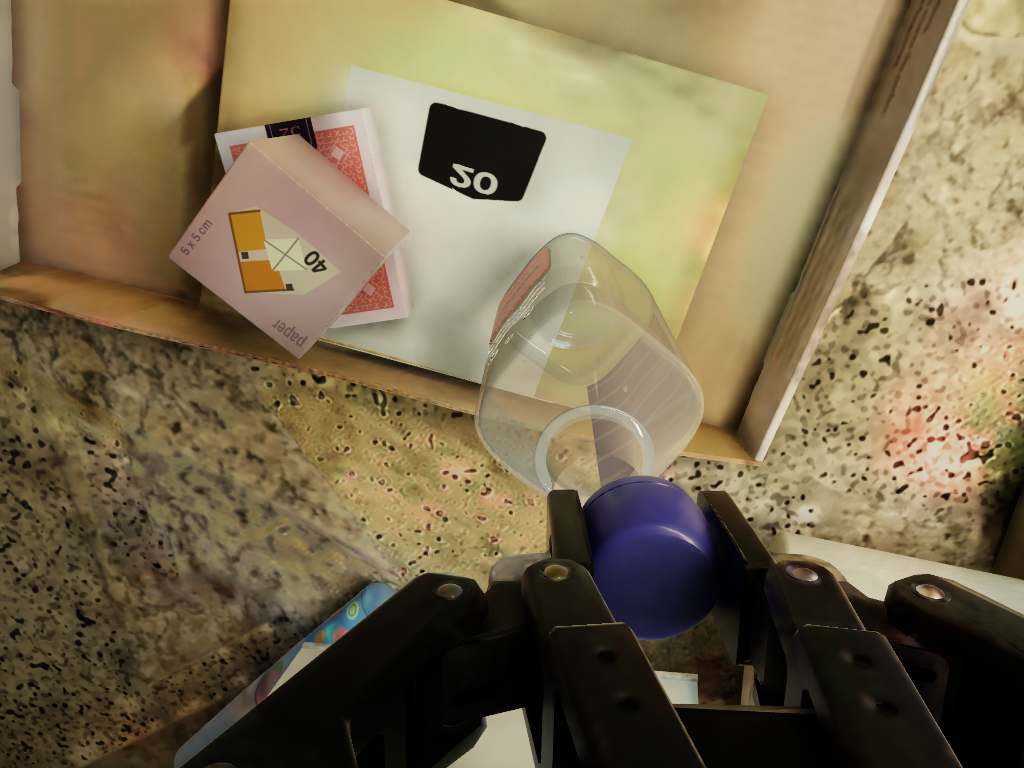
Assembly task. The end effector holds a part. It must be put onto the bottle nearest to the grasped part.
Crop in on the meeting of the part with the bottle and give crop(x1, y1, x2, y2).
crop(530, 360, 830, 660)
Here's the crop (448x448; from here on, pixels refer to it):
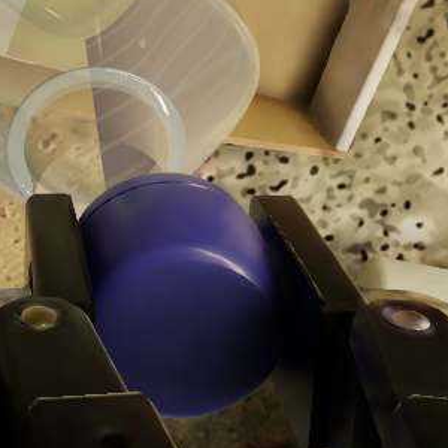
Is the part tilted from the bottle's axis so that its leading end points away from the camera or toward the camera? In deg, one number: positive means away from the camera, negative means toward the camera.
1
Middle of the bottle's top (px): [102, 202]
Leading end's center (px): [160, 252]
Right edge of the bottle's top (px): [171, 191]
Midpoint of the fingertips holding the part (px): [157, 249]
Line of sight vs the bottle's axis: 31°
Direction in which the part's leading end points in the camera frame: [0.02, -0.35, 0.94]
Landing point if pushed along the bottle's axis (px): [150, 202]
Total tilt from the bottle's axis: 2°
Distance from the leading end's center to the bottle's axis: 7.9 mm
